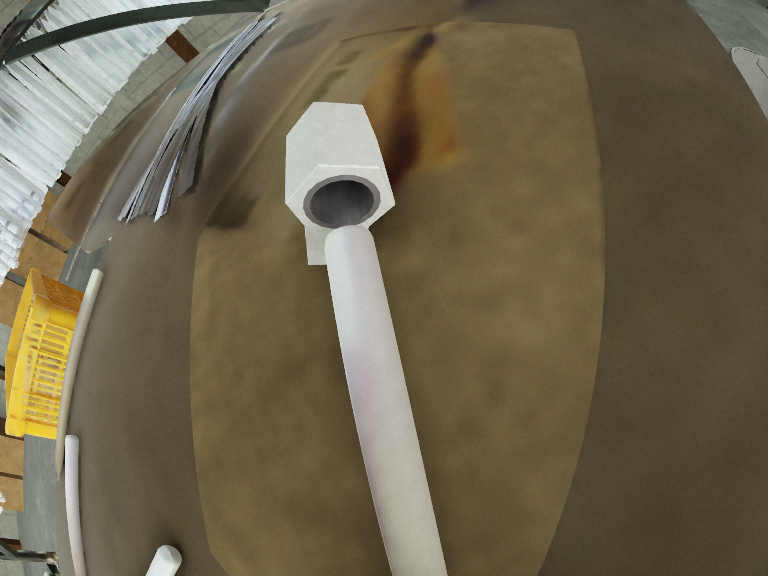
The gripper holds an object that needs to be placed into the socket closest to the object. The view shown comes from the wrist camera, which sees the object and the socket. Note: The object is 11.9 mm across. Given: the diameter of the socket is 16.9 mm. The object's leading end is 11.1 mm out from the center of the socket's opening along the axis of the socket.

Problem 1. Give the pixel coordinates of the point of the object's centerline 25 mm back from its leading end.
[366, 335]
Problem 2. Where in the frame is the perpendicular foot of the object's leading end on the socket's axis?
[347, 237]
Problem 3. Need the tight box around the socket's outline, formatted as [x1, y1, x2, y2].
[309, 180, 373, 224]
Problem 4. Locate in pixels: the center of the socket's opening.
[342, 203]
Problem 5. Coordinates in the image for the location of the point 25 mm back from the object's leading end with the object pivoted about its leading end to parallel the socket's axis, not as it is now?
[363, 332]
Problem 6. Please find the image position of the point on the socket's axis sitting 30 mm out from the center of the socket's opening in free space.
[358, 307]
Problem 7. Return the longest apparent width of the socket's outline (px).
64
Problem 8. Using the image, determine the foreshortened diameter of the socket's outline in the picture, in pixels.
44
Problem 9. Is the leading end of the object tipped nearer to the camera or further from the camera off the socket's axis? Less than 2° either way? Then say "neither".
nearer
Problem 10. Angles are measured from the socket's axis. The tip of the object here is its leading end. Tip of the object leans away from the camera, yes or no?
No
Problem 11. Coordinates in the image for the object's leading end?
[347, 235]
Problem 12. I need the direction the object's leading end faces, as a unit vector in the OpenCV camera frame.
[-0.21, -0.90, 0.37]
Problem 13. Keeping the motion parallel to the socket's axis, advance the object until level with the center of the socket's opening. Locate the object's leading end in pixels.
[342, 202]
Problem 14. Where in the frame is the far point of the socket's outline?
[345, 224]
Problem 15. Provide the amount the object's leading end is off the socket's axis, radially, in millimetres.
0.7
